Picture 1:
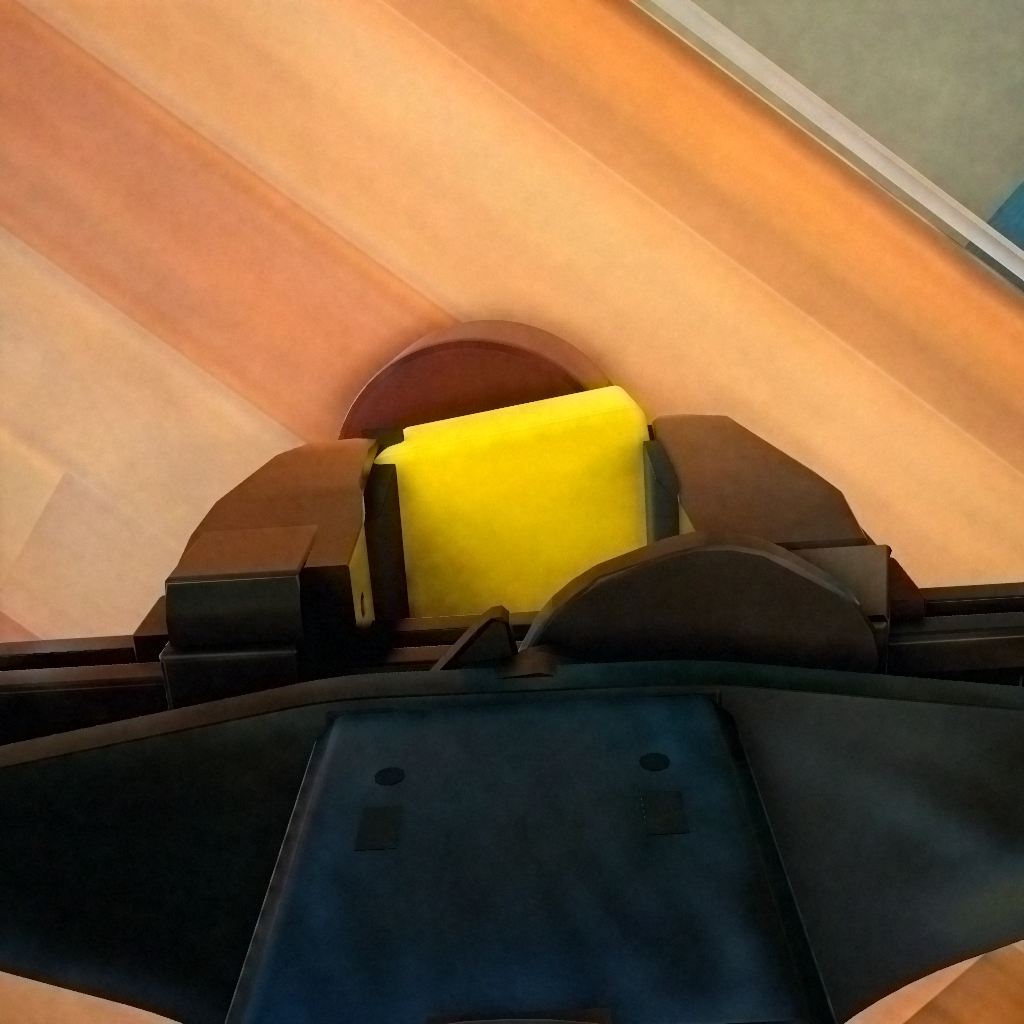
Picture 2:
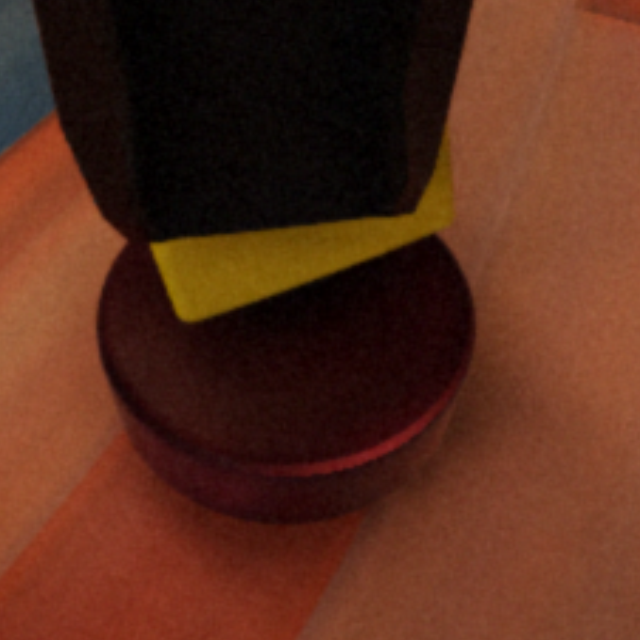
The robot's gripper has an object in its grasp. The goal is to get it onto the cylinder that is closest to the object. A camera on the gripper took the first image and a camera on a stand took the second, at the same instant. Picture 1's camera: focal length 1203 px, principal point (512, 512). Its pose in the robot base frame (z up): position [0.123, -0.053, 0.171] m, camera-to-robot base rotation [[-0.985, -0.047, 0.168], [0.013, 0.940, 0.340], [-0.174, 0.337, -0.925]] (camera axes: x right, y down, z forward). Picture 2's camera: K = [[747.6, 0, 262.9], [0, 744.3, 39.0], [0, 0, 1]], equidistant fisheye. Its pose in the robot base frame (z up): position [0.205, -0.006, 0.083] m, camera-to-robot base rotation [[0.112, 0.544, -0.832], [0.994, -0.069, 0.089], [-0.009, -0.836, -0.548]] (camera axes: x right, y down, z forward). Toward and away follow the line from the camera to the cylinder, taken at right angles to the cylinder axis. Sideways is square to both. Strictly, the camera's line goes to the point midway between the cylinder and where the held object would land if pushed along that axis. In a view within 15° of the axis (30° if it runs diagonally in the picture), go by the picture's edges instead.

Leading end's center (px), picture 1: (532, 513)
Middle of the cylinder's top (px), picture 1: (476, 492)
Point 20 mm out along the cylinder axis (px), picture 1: (443, 544)
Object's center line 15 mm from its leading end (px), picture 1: (532, 535)
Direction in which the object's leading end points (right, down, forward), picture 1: [0.02, -0.18, 0.98]
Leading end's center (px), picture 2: (279, 198)
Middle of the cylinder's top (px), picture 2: (286, 297)
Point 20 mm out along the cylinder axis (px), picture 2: (289, 165)
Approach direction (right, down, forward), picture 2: [0.01, 0.84, 0.55]
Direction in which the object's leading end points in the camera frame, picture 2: [0.19, 0.89, 0.42]
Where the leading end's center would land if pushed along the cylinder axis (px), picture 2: (279, 238)
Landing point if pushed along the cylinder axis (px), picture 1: (540, 496)
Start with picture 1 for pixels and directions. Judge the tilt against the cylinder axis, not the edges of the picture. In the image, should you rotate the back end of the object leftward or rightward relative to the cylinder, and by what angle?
Leftward, 3°
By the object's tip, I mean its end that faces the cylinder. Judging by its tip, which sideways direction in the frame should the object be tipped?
Right
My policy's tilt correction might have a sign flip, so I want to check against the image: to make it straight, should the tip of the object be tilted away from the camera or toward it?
The tip should be tilted toward the camera.
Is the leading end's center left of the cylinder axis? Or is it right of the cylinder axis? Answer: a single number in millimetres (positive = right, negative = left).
8.0
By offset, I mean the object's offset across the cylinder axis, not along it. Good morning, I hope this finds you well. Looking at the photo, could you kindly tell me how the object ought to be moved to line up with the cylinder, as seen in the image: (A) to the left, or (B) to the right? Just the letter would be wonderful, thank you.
A
